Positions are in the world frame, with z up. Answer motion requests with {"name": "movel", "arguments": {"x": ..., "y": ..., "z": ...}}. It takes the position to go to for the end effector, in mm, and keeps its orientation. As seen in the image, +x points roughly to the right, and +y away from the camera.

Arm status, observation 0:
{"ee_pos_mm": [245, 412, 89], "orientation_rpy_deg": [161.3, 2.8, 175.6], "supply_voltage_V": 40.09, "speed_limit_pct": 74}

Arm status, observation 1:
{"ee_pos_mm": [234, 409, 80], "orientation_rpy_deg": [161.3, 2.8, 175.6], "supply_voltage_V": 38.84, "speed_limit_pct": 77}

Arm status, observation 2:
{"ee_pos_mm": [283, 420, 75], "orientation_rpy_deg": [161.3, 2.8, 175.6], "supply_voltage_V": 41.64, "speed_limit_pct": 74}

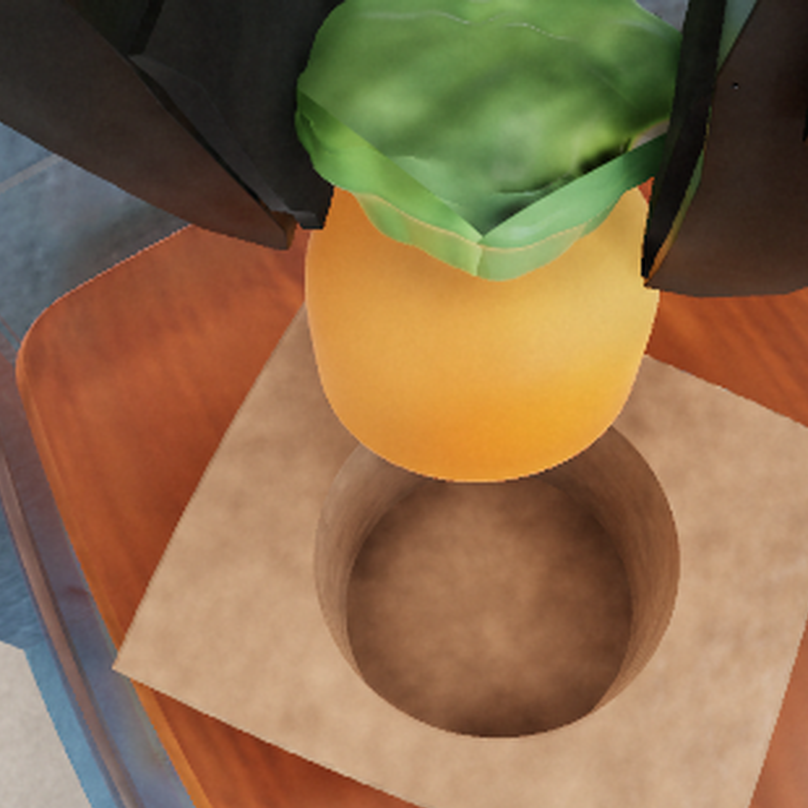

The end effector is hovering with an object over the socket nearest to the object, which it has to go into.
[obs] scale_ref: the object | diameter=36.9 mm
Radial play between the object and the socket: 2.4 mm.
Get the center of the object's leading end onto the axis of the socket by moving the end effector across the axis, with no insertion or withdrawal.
{"name": "movel", "arguments": {"x": 288, "y": 397, "z": 75}}
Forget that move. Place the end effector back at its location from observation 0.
{"name": "movel", "arguments": {"x": 245, "y": 412, "z": 89}}
